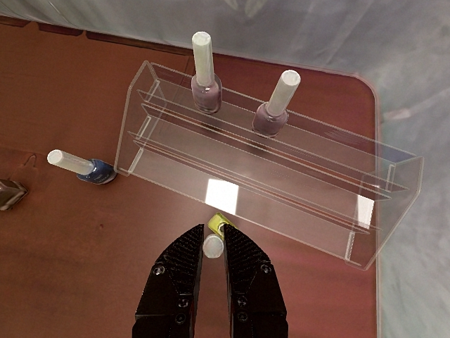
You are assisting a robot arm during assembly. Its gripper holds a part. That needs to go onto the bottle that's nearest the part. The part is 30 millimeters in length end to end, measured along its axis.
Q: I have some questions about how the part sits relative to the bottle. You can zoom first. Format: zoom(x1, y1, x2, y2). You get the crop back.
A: zoom(180, 190, 280, 290)
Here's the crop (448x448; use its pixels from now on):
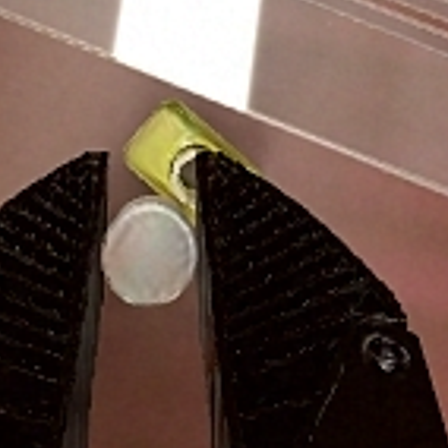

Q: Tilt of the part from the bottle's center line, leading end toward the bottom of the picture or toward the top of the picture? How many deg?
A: down, 3 degrees

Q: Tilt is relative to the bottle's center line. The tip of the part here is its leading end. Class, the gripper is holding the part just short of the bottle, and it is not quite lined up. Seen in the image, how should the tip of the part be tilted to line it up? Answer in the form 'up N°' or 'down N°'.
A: up 3°

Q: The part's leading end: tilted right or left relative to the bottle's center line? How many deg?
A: left, 1 degree

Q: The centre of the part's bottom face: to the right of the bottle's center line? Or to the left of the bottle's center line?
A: left

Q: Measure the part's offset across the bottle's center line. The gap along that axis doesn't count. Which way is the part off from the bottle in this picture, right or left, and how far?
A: Left, 9 mm

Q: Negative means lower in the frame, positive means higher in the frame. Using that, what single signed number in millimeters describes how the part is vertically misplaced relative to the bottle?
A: -10 mm

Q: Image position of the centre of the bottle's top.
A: (196, 178)

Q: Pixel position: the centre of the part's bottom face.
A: (151, 239)

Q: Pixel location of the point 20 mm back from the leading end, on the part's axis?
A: (150, 248)

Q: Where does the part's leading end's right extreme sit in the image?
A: (193, 238)

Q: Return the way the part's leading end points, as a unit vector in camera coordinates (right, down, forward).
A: [-0.04, 0.30, 0.95]

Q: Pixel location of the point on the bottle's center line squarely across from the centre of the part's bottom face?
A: (198, 185)

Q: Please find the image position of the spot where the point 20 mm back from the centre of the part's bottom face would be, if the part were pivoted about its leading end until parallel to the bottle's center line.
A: (147, 255)

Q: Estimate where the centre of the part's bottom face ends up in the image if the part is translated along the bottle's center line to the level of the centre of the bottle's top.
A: (155, 225)
